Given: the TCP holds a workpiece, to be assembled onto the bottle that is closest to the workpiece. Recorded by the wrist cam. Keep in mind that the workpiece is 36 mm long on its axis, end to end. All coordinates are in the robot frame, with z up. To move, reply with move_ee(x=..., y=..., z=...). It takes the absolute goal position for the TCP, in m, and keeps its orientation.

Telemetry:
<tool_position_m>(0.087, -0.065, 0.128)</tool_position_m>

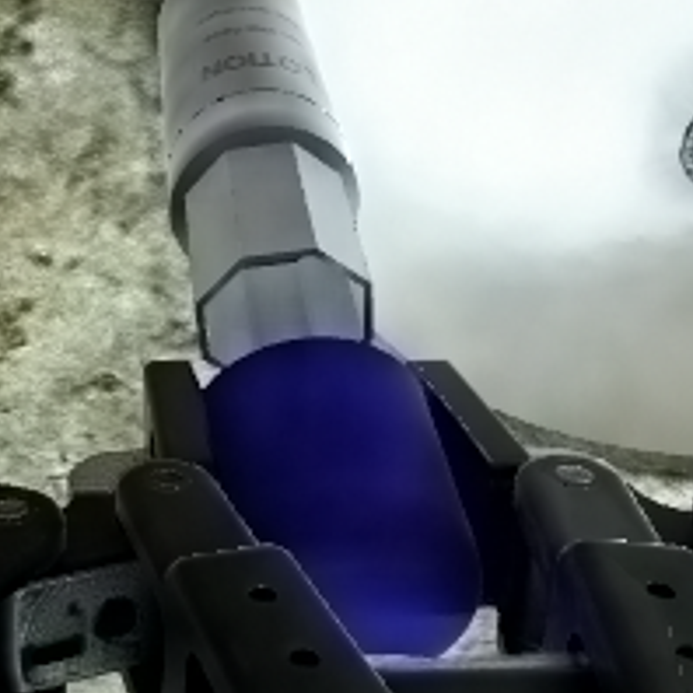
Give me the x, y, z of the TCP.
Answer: (0.087, -0.065, 0.128)
